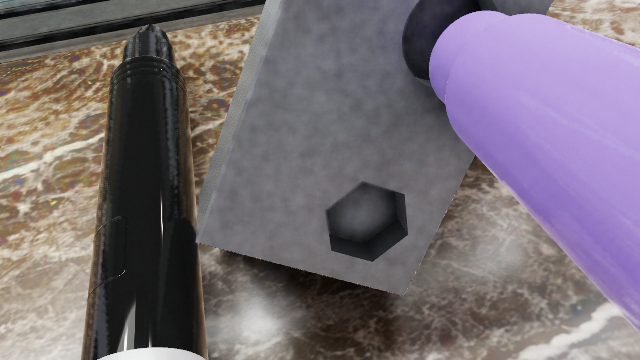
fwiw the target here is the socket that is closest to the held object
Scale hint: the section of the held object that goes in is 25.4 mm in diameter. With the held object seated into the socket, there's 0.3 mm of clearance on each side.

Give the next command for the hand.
Tilt the held object's rear end 4° up in the image, pivoting on its leading end. Shift the held object 3 mm up in the image and 7 mm toward the camera. Then slide it straight in.
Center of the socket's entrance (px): [452, 38]
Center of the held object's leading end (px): [476, 61]
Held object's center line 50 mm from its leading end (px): [592, 139]
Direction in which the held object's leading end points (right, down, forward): [-0.15, -0.45, 0.88]
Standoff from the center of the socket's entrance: 4 mm
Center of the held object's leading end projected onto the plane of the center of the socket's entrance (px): [469, 58]
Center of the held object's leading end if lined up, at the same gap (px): [458, 41]
